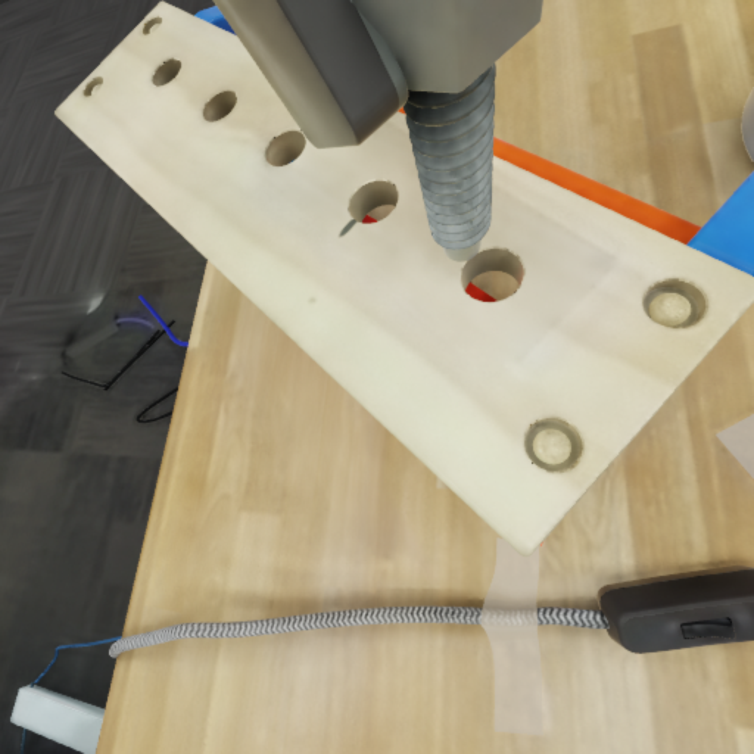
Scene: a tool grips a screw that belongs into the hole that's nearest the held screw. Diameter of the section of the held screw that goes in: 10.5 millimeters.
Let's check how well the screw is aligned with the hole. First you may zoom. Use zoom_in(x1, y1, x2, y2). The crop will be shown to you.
zoom_in(270, 80, 630, 440)
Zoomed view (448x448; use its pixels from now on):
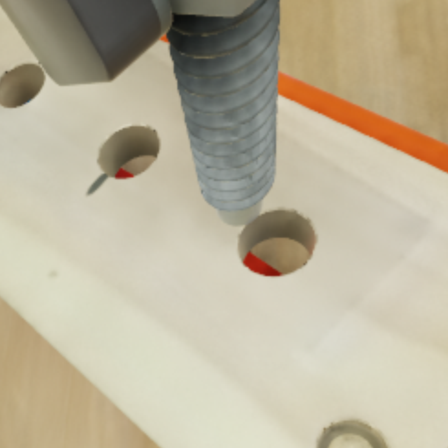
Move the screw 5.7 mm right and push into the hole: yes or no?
No. Tilt the screw's rear end 3.2° to the far side, pivoting on its bottom. Then make that move, and guide it straight in.
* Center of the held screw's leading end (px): (239, 207)
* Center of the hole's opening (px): (275, 241)
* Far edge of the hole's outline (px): (273, 209)
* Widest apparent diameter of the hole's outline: 79 px
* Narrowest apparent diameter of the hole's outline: 65 px
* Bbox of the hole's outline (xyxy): [237, 209, 316, 275]
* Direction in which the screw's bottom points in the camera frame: [0.26, 0.23, 0.94]
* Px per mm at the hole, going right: 5.6
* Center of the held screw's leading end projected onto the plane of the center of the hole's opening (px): (244, 250)
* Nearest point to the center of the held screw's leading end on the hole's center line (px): (275, 195)
